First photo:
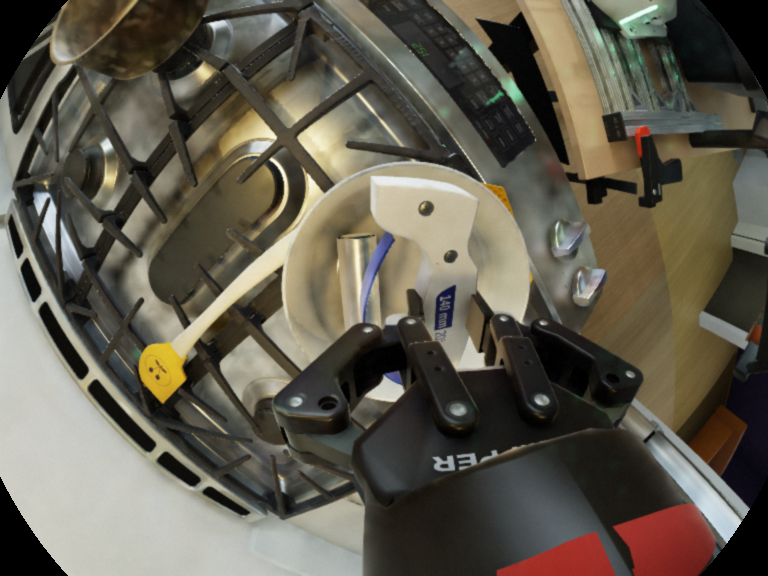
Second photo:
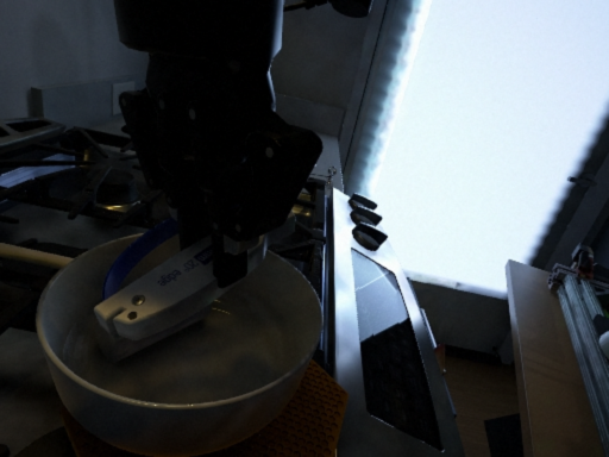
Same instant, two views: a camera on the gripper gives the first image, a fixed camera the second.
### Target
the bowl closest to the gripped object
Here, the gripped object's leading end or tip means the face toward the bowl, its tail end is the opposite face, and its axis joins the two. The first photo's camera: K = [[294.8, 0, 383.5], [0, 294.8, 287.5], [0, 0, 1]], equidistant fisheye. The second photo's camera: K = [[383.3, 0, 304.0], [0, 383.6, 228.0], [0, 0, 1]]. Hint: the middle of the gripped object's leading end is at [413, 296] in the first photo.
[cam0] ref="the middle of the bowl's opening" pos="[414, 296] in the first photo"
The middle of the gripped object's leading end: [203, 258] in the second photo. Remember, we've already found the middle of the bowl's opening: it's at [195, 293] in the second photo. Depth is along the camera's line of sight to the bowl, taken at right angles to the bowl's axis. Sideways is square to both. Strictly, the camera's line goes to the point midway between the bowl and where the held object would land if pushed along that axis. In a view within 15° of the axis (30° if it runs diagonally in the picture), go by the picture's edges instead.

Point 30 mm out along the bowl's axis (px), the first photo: [422, 312]
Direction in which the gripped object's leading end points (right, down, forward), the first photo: [-0.17, -0.54, 0.83]
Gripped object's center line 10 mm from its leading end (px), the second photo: [202, 248]
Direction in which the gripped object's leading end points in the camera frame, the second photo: [-0.09, 0.74, 0.67]
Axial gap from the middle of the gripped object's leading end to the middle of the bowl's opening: 23.1 mm
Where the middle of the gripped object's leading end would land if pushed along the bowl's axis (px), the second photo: [200, 287]
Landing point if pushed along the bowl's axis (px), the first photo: [408, 285]
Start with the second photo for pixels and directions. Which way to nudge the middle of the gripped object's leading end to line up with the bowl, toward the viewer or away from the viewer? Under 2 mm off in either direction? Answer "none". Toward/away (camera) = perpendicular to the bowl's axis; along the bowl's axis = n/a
Toward
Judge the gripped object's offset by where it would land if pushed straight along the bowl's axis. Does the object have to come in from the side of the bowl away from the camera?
Yes
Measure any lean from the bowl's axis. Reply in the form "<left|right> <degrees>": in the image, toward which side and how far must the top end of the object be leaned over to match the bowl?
right 9.1
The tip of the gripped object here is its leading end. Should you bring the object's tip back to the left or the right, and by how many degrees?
The left, 9.1°
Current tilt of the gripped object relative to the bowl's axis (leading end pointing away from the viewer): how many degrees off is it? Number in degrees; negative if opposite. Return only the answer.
15.4
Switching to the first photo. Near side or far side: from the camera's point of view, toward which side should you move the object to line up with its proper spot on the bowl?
Far side
